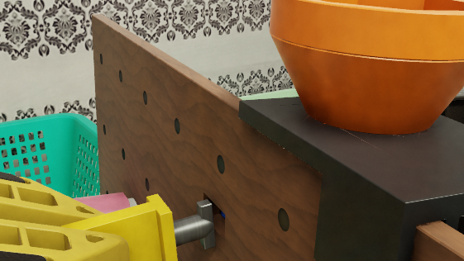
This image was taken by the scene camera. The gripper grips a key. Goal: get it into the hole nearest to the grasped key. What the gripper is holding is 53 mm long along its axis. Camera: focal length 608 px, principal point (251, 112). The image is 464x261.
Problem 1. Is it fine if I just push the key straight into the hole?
No. Swing the key's back end 5° toward the top of the picture and 3° to the near side, pivoting on its leading end. Move the key 2.1 mm toward the top of the picture and 0.5 mm to the near side. Then guide it straight in.
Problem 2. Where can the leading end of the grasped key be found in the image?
(211, 222)
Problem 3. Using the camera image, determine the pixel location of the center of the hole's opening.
(214, 215)
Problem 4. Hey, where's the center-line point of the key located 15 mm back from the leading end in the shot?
(168, 235)
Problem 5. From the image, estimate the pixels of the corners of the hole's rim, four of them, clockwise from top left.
(203, 192), (225, 215), (224, 240), (203, 216)
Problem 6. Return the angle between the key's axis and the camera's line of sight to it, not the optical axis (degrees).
73
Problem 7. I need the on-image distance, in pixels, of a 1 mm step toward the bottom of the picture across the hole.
3.1
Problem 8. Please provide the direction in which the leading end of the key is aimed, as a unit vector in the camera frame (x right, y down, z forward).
[0.89, -0.20, 0.40]
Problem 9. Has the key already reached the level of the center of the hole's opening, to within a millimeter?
yes
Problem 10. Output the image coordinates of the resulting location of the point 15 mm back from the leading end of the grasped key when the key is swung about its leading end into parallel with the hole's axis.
(168, 231)
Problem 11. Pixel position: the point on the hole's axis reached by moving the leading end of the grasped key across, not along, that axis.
(211, 216)
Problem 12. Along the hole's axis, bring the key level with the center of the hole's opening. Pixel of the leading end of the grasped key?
(214, 222)
